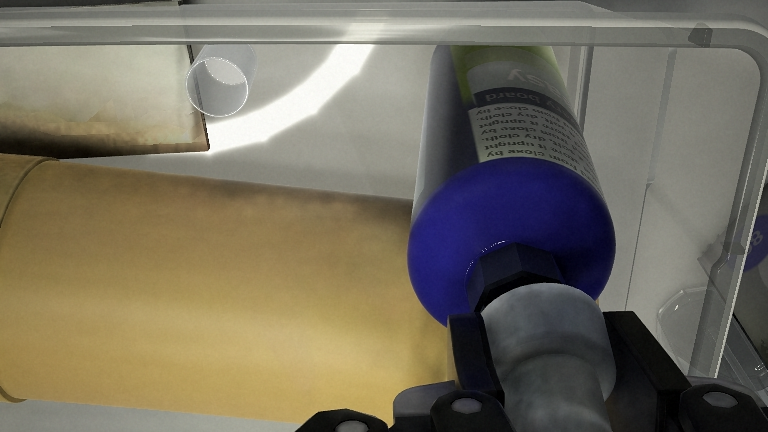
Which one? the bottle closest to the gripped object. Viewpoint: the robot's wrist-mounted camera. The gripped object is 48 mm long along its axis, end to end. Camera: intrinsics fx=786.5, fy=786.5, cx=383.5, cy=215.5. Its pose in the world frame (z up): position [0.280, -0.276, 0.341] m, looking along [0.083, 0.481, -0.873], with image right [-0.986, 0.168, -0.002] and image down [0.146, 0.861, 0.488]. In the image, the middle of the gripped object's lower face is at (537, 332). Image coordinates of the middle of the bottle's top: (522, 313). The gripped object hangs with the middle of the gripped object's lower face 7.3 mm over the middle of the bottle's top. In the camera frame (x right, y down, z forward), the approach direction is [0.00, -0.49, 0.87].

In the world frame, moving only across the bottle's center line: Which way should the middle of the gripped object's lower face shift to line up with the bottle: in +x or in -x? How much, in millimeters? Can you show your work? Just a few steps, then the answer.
Move right ≈ -2.1 mm, along [-0.99, -0.13, 0.00]
Move away from the camera ≈ -0.1 mm, along [-0.13, 0.99, 0.00]
x: -2.1 × -0.99 + -0.1 × -0.13 = 2.1 mm
So: 2.1 mm +x
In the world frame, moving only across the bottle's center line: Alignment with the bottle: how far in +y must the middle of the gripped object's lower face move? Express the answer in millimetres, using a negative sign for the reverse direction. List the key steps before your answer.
Move right ≈ -2.1 mm, along [-0.99, -0.13, 0.00]
Move away from the camera ≈ -0.1 mm, along [-0.13, 0.99, 0.00]
y: -2.1 × -0.13 + -0.1 × 0.99 = 0.2 mm
So: +0.2
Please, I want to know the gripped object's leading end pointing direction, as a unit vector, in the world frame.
[0.00, -0.10, -0.99]
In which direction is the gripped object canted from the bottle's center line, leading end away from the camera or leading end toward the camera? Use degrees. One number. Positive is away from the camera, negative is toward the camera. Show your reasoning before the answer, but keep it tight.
Leading end at (537, 332)
20 mm back along its center line: (556, 404)
If it were straight, that would be at (555, 396)
The difference has a component of 8.0 px away from the camera
At about 3.9 px/mm, that's 8.0 / 3.9 = 2.1 mm
Its rear end leans asin(2.1 / 20) = 6° that way, so its leading end points toward the camera
So: -6
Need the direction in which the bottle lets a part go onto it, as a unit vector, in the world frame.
[0.00, 0.00, -1.00]
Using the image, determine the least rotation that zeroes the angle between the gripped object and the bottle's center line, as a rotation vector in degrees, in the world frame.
[6, 0, 0]
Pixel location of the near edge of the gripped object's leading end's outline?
(525, 284)
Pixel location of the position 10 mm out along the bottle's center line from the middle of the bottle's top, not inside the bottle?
(530, 341)
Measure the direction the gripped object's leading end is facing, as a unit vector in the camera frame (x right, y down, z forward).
[-0.02, -0.57, 0.82]
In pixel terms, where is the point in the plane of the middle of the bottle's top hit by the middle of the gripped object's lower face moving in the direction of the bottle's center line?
(532, 311)
